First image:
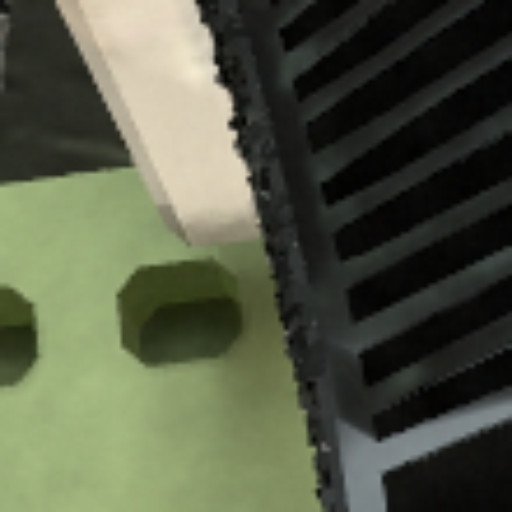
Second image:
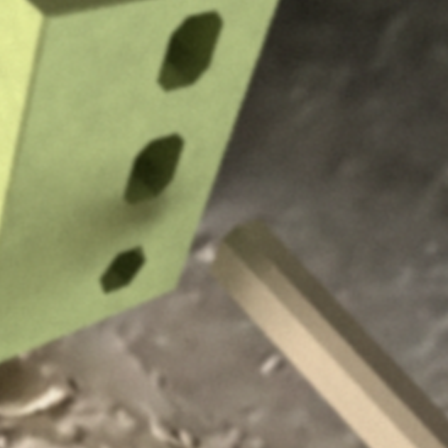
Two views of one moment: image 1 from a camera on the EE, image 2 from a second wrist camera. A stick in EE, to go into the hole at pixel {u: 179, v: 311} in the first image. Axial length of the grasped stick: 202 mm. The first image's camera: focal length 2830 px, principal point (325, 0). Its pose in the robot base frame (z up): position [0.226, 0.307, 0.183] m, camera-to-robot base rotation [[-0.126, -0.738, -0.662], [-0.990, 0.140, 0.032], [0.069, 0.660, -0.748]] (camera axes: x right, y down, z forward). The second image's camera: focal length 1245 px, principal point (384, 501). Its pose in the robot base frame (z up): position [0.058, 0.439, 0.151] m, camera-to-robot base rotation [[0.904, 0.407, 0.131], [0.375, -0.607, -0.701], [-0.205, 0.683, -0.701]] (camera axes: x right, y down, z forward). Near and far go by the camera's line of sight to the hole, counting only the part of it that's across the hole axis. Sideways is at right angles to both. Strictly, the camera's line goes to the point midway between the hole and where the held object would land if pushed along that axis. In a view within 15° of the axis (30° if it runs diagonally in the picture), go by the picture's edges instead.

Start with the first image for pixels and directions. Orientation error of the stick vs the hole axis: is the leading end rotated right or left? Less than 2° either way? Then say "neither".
neither
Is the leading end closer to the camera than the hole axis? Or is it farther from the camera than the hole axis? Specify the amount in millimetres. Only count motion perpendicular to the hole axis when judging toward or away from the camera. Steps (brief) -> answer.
The first image: leading end at (221, 196), hole at (179, 311)
The second image: leading end at (236, 248), hole at (154, 169)
Let g be the gap along the axis, d the offset away from the first image's camera, and s the offset to the right in the first image
s ≈ 7.8 mm
In the first image it looks 7.4 mm out along the axis: 0.28 g + 0.96 d - 0.05 s = 7.4
In the second image it looks 15.8 mm out along the axis: 0.87 g + 0.25 d + 0.42 s = 15.8
Solving: g = 13.2 mm, d = 4.3 mm
Final answer: Farther, 4.3 mm
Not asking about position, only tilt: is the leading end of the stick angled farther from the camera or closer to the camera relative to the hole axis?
Farther
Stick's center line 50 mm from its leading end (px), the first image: (165, 46)
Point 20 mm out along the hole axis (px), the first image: (149, 254)
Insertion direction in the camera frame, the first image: [0.08, 0.35, 0.93]
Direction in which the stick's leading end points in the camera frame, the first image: [0.05, 0.28, 0.96]
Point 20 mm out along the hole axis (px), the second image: (252, 260)
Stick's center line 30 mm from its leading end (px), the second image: (371, 393)
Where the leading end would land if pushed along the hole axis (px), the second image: (175, 192)
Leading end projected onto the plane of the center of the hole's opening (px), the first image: (237, 236)
